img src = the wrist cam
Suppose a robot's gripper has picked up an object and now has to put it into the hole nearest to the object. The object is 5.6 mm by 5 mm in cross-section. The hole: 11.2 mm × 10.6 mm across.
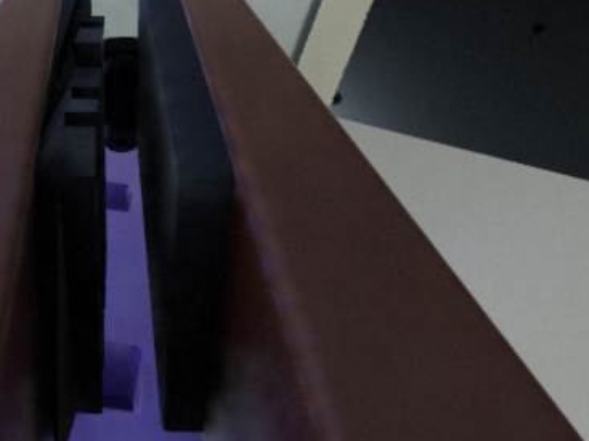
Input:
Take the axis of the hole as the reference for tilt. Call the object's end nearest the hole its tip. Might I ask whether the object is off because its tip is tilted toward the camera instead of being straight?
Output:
No

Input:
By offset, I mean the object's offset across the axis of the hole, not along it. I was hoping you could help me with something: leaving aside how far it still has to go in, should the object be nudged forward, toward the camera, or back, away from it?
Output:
forward

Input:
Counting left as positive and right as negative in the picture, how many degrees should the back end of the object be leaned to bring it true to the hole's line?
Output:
-4°

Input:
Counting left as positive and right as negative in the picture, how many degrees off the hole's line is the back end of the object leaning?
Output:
4°

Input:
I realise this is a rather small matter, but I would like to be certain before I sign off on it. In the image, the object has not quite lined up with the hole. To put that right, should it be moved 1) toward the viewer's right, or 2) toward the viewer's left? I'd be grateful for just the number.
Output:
1
